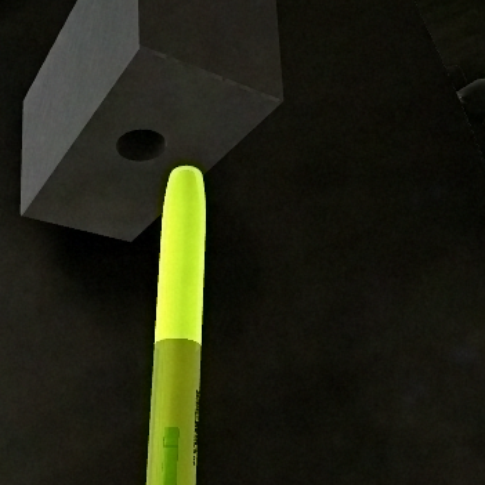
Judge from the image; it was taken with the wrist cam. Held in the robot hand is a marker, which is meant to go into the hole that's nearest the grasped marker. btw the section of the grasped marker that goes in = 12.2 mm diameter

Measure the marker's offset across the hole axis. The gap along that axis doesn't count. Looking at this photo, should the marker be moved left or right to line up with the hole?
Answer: It should be moved left.
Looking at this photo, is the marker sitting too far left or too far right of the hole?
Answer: It's sitting too far right.
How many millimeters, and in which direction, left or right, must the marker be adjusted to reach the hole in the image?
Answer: 12.6 mm, left
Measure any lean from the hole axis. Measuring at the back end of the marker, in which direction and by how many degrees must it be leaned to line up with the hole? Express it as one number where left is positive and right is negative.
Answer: -5°
